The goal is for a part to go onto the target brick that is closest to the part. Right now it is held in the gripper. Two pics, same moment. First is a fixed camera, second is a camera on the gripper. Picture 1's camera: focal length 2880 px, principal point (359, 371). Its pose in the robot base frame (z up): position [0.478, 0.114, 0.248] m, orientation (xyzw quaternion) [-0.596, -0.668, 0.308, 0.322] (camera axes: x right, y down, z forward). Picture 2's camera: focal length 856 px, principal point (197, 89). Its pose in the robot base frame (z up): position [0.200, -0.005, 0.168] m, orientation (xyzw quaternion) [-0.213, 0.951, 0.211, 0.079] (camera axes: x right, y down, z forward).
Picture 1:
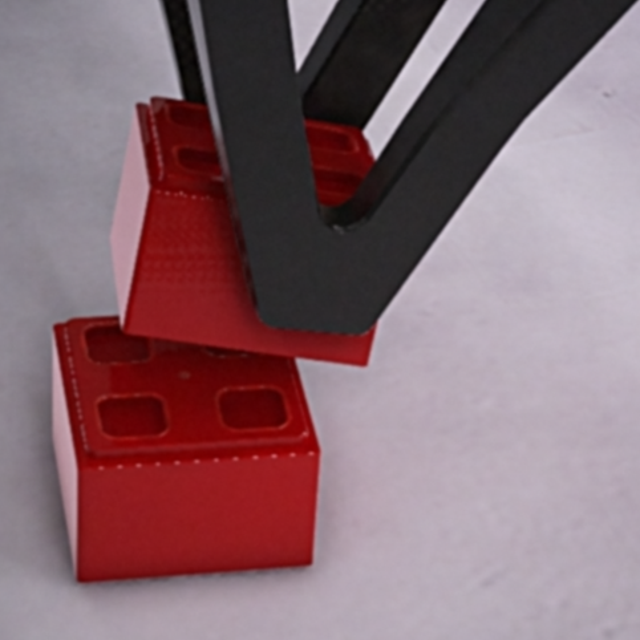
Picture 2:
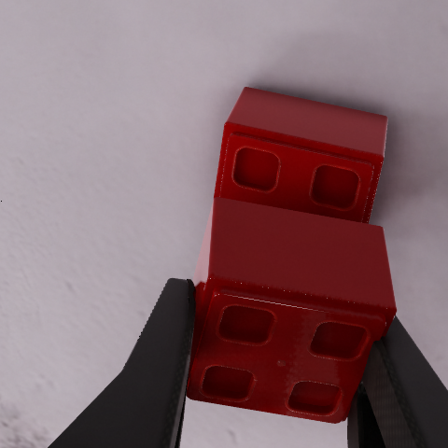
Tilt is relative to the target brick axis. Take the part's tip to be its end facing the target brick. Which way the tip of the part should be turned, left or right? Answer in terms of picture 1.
It should be turned to the right.
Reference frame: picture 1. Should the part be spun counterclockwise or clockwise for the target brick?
Counterclockwise
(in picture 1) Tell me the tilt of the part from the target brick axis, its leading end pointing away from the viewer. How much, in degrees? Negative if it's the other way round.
-13
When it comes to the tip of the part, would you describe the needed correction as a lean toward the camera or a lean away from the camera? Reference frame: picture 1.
Away
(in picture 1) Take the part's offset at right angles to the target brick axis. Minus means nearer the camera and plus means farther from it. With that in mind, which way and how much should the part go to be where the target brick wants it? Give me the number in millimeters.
-2.0 mm
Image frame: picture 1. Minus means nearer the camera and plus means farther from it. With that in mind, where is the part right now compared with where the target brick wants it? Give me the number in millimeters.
+2.0 mm
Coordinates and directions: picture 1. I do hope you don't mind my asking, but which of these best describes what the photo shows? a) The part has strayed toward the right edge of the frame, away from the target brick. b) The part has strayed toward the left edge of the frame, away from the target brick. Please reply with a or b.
a
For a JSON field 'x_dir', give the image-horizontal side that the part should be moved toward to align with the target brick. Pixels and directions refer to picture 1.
left
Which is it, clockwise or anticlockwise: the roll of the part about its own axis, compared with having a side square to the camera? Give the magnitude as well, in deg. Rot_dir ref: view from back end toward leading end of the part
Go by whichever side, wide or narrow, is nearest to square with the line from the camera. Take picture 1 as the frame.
anticlockwise, 10°
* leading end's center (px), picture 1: (235, 301)
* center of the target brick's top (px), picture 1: (184, 374)
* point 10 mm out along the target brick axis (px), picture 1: (186, 312)
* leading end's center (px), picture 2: (279, 270)
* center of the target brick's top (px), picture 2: (288, 212)
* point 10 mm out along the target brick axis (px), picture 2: (280, 239)
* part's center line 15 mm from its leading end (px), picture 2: (280, 334)
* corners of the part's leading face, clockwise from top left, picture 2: (214, 195), (384, 226), (337, 337), (184, 311)
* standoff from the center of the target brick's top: 10.6 mm
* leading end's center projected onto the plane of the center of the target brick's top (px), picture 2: (287, 240)
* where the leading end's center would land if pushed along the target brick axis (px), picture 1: (232, 367)
